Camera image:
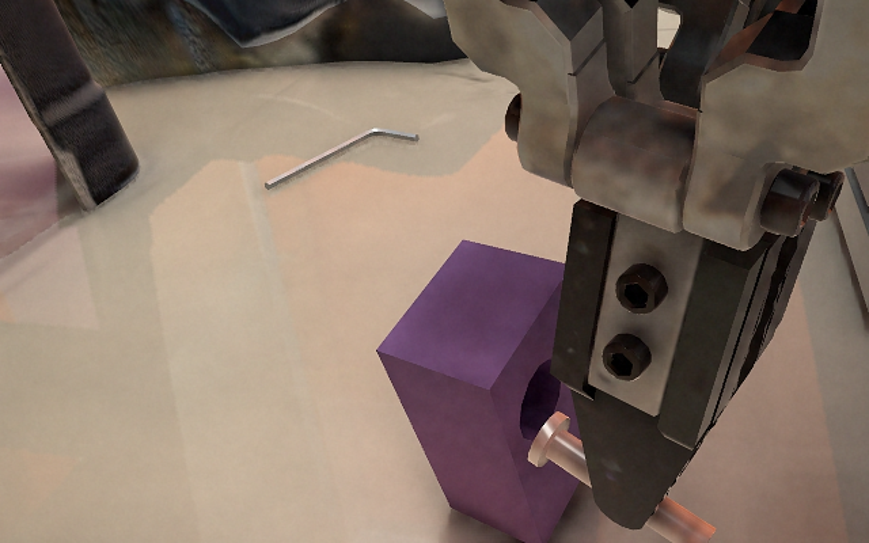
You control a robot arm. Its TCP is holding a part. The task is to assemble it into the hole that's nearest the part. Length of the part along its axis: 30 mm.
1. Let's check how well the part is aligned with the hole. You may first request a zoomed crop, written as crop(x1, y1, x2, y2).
crop(400, 133, 810, 543)
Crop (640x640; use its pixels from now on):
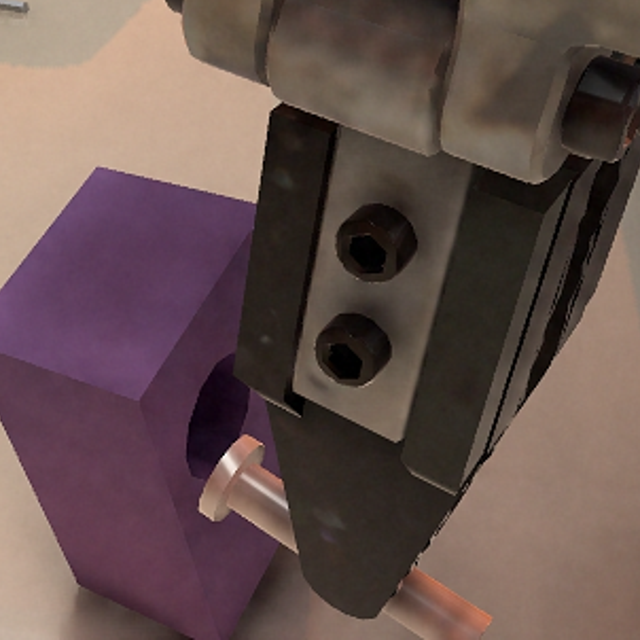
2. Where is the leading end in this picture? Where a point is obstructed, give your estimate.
[224, 473]
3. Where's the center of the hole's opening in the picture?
[219, 416]
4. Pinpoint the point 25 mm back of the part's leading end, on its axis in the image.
[431, 611]
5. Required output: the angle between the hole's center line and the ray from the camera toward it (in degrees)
67°
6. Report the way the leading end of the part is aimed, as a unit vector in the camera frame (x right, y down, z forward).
[-0.77, -0.46, 0.44]
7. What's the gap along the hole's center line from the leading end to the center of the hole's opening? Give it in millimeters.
6.0 mm
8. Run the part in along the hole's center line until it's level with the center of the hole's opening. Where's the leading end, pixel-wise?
[176, 455]
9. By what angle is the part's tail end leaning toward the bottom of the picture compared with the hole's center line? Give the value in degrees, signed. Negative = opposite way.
13
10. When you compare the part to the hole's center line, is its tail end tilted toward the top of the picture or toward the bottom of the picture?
down
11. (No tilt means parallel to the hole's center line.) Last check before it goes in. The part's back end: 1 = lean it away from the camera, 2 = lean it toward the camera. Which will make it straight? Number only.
2
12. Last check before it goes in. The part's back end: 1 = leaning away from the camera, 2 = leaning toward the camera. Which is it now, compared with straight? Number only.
1
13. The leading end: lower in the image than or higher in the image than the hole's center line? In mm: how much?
lower, 5.8 mm
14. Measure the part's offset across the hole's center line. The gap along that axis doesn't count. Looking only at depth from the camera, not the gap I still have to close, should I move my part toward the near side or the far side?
Toward the far side.
